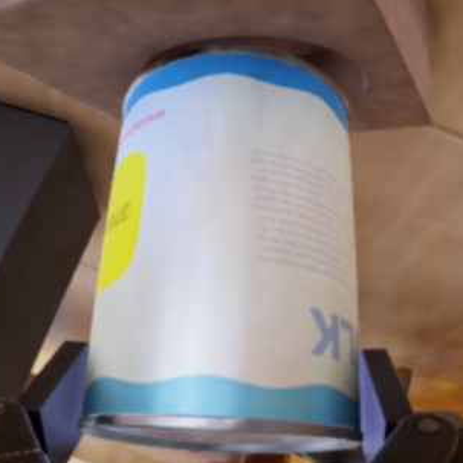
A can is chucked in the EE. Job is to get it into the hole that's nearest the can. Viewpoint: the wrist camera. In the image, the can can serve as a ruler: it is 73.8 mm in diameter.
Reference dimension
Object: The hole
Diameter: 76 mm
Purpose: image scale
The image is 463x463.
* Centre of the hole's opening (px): [253, 86]
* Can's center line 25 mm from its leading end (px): [232, 187]
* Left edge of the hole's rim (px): [140, 84]
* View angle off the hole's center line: 68°
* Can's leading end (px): [236, 120]
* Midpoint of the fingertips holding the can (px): [225, 367]
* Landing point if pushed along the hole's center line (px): [237, 85]
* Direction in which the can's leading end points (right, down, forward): [0.03, -0.87, 0.49]
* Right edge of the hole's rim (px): [365, 91]
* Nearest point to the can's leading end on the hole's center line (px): [252, 121]
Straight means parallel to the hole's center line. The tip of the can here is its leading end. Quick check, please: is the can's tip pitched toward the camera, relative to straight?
No
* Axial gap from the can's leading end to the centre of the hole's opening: 12.4 mm
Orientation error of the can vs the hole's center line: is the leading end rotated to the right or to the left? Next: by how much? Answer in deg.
1° right
